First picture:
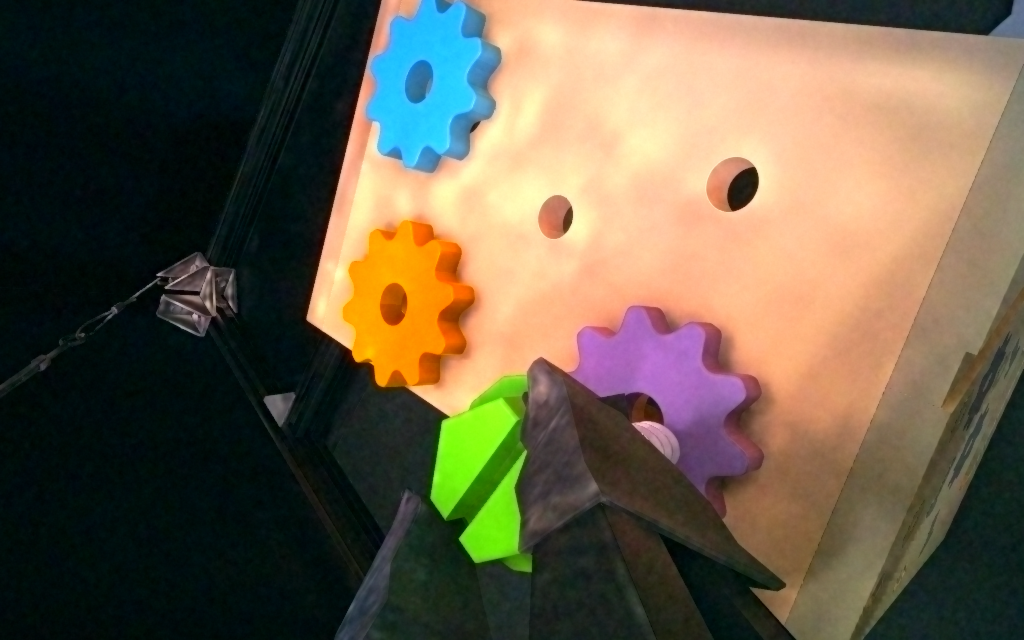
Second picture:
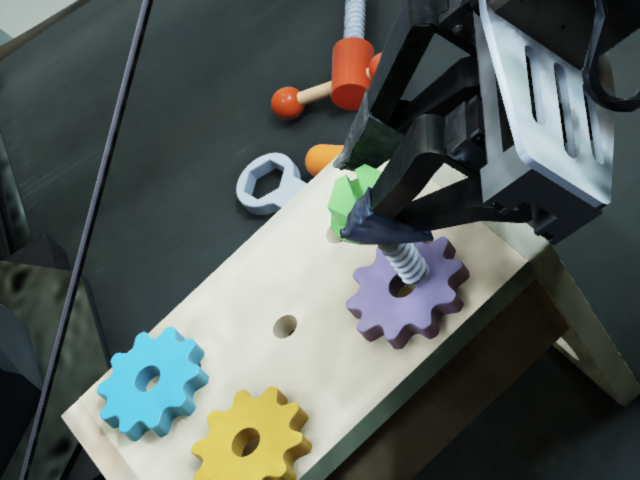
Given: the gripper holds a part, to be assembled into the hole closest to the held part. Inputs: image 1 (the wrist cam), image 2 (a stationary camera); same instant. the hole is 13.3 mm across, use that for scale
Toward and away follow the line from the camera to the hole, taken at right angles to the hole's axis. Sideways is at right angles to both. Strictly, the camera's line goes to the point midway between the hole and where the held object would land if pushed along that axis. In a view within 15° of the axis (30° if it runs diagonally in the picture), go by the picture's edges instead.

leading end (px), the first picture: [658, 445]
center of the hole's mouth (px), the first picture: [637, 421]
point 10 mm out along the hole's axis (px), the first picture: [614, 424]
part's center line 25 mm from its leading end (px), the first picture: [601, 458]
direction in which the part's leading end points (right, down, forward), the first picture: [0.62, 0.04, 0.79]
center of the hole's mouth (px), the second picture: [402, 284]
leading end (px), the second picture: [418, 274]
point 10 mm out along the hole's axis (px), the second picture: [392, 271]
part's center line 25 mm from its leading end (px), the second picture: [393, 239]
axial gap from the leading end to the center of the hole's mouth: 1 mm
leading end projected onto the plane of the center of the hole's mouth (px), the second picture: [418, 275]
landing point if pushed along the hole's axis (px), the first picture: [660, 445]

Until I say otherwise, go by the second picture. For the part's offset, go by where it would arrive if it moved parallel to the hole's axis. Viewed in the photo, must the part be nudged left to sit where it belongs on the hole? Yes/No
Yes

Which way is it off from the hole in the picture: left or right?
Right

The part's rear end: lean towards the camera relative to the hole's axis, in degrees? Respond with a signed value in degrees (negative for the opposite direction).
-2

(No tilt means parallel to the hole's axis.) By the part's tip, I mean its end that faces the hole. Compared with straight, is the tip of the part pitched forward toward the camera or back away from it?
The tip is pitched forward toward the camera.
